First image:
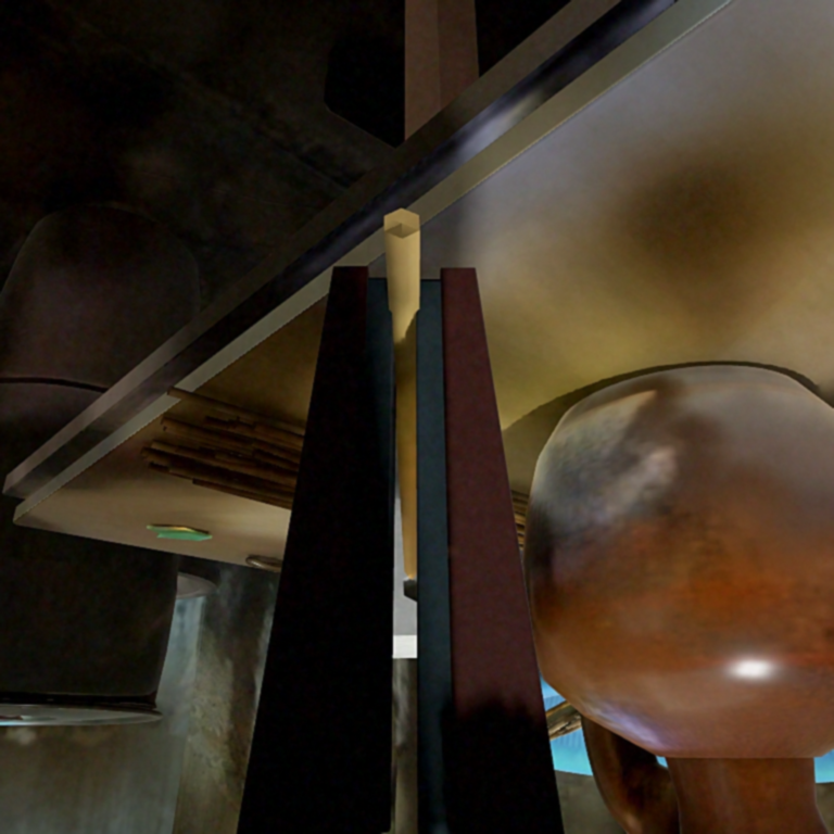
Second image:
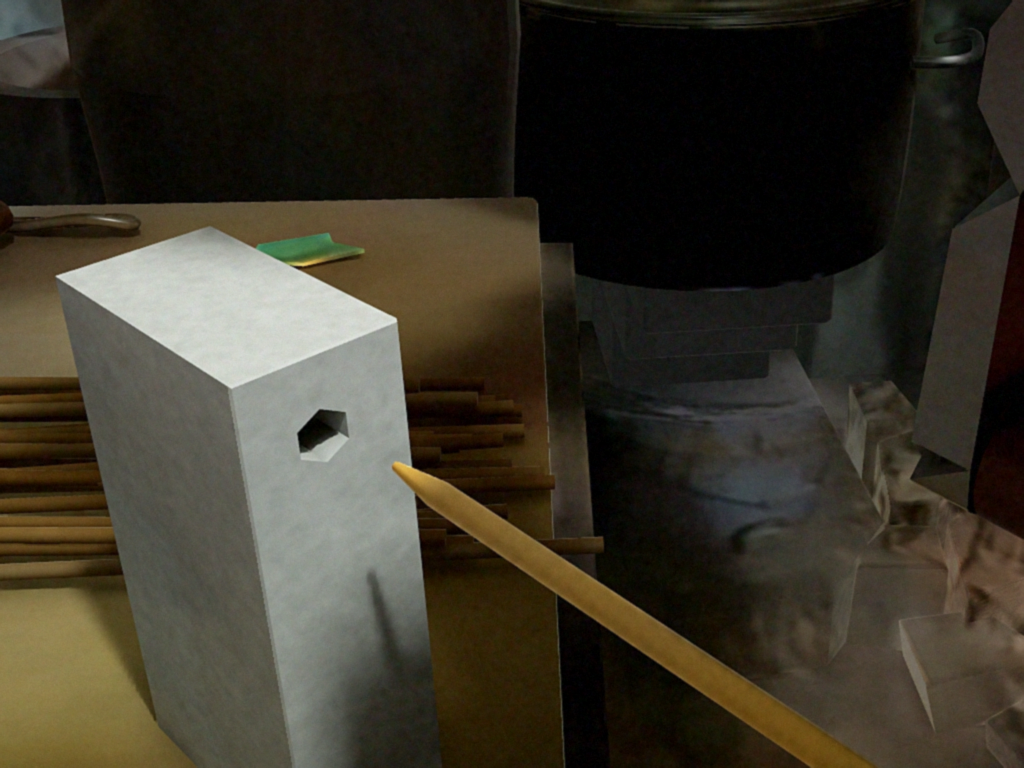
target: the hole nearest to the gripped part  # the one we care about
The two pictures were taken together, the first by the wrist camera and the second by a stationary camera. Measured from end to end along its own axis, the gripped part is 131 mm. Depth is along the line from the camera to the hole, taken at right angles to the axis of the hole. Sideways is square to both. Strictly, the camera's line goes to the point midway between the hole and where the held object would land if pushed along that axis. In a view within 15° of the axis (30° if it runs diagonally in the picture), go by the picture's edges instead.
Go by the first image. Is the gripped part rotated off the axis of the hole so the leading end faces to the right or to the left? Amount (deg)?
1° right

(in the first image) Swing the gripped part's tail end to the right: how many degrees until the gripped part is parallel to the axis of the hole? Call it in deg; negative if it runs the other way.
1

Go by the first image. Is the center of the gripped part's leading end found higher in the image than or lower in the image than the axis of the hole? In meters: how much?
0.0003 m lower

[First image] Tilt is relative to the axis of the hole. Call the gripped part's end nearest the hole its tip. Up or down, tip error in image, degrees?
Down 4°

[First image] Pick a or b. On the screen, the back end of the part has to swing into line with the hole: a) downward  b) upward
a

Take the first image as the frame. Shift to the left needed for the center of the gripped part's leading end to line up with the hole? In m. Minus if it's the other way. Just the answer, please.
-0.0022

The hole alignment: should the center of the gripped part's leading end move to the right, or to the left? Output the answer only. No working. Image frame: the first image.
Right
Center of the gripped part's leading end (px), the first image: (411, 576)
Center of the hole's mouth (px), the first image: (418, 586)
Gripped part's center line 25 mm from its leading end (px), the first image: (410, 547)
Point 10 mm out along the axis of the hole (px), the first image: (419, 579)
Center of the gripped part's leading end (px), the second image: (395, 465)
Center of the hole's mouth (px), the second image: (323, 435)
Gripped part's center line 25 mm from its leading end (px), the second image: (515, 546)
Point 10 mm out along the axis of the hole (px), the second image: (363, 460)
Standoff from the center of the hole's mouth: 0.0148 m
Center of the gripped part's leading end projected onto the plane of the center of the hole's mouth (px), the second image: (335, 429)
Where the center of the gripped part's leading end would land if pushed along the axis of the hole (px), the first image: (410, 587)
